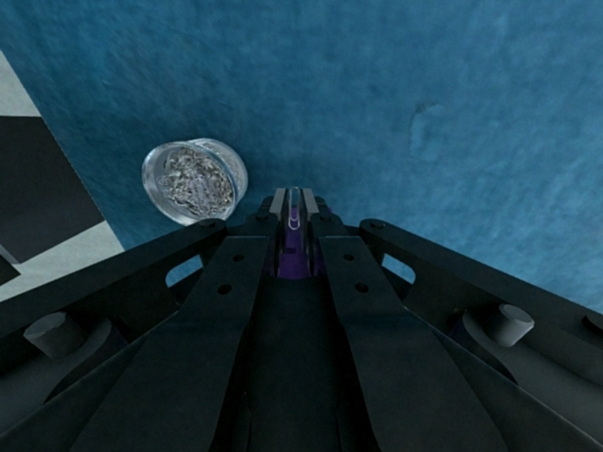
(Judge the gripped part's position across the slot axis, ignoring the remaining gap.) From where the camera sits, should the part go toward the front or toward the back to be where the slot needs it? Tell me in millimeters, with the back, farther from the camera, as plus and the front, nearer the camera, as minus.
-15 mm
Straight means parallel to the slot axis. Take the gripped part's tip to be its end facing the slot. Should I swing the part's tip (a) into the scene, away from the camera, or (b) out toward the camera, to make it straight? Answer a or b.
a
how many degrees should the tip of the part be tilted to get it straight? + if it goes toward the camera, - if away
-9°
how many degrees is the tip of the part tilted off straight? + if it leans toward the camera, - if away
+9°
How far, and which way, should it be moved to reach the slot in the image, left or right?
6 mm left
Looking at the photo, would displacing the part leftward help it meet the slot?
Yes
